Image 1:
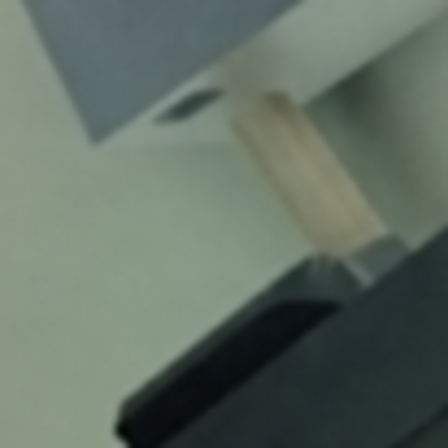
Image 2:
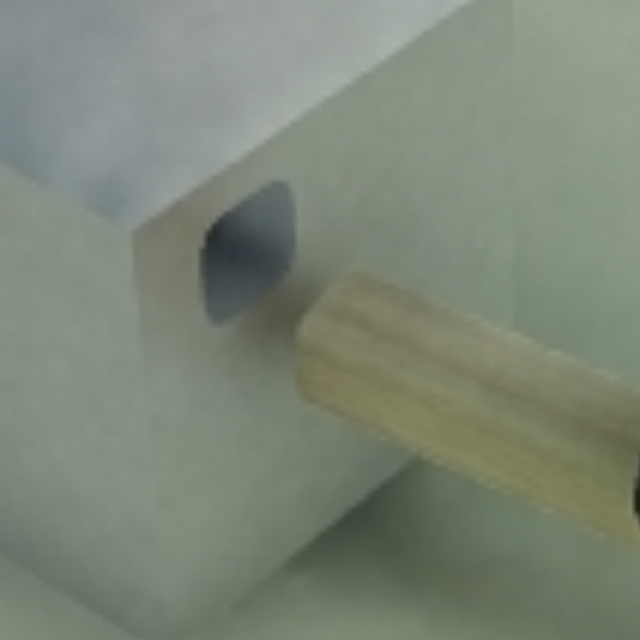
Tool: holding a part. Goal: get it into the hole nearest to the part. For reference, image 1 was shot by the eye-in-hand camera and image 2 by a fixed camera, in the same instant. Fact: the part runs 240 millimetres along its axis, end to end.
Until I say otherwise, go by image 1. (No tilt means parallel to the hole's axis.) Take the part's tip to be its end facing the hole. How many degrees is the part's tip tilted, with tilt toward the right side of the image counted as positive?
-8°
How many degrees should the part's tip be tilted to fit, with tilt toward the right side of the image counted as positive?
8°
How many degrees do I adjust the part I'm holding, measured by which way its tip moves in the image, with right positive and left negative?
8°
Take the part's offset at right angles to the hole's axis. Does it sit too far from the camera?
Yes.
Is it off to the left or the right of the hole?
right
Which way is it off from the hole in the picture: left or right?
Right
